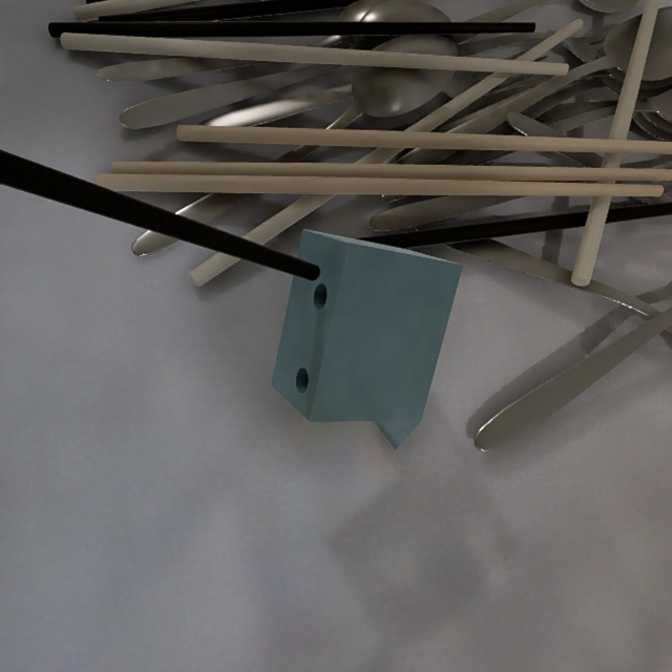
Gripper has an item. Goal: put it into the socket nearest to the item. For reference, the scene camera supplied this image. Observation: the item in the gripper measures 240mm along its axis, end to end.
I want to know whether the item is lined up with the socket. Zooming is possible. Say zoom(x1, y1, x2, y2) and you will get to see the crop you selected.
zoom(230, 190, 380, 340)
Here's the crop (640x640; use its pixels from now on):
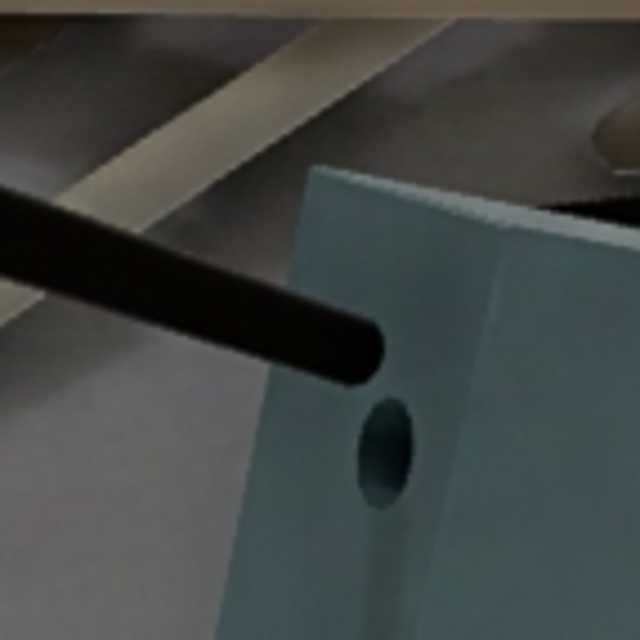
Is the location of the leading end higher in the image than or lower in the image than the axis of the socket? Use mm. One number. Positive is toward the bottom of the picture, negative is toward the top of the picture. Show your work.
Leading end at [368, 355], socket at [384, 453]
Gap along the axis ≈ 3.1 mm
Pushed straight in, it lands at [410, 362]
Its miss has a component of 93.7 px toward the top of the picture
Scale that way ≈ 15.86 px/mm
Offset = 93.7 / 15.86 = 5.9 mm
Answer: -5.9
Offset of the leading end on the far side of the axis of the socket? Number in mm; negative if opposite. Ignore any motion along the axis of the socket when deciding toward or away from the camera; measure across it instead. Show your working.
Leading end at [368, 355], socket at [384, 453]
Gap along the axis ≈ 3.1 mm
Pushed straight in, it lands at [410, 362]
Its miss has a component of 13.3 px to the near side
Scale that way ≈ 7.91 px/mm
Offset = 13.3 / 7.91 = 1.7 mm
Answer: -1.7
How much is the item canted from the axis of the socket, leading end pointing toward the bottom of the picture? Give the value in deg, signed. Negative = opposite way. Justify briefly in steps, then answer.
Leading end at [368, 355]
20 mm back along its center line: [102, 266]
If it were straight, that would be at [68, 309]
The difference has a component of 46.3 px toward the top of the picture
At about 17.62 px/mm, that's 46.3 / 17.62 = 2.6 mm
Its back end leans asin(2.6 / 20) = 7° that way, so its leading end points toward the bottom of the picture
Answer: +7
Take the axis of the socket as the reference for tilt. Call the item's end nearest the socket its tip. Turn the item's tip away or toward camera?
toward
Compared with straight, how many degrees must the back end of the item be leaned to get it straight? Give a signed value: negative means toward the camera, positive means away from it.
+9°
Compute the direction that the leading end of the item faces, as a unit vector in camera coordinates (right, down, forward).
[0.73, 0.18, 0.66]
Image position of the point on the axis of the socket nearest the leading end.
[342, 447]
